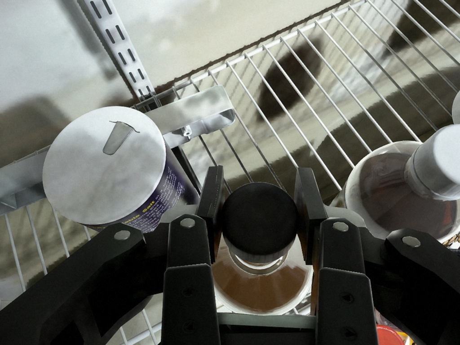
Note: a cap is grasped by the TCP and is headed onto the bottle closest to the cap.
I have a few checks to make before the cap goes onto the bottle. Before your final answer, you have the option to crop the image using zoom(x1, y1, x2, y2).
zoom(180, 180, 300, 300)
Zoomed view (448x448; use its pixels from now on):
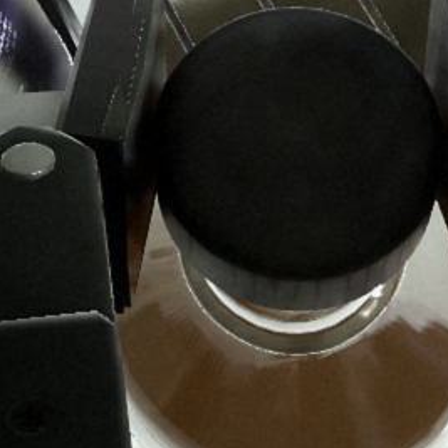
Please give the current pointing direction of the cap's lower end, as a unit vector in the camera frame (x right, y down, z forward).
[0.05, 0.50, 0.87]
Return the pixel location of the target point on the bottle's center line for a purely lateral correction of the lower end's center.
(292, 192)
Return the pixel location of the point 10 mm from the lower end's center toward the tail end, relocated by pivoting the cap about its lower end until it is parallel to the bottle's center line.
(294, 151)
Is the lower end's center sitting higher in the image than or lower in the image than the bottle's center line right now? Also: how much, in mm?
2.1 mm higher
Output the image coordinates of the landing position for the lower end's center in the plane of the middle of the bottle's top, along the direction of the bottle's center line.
(294, 198)
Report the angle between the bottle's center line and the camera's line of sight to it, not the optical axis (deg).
11
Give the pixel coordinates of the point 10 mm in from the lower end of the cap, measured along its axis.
(297, 137)
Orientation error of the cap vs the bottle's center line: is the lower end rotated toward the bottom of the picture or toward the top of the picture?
Down
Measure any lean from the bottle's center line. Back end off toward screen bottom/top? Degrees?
Toward screen top, 8°
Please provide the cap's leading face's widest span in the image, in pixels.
280
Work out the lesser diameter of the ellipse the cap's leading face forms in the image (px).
262
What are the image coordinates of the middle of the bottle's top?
(292, 216)
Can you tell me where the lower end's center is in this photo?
(294, 172)
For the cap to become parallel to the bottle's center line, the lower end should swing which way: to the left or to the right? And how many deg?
2° right
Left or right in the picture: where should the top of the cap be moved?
Left
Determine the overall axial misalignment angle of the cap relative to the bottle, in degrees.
8
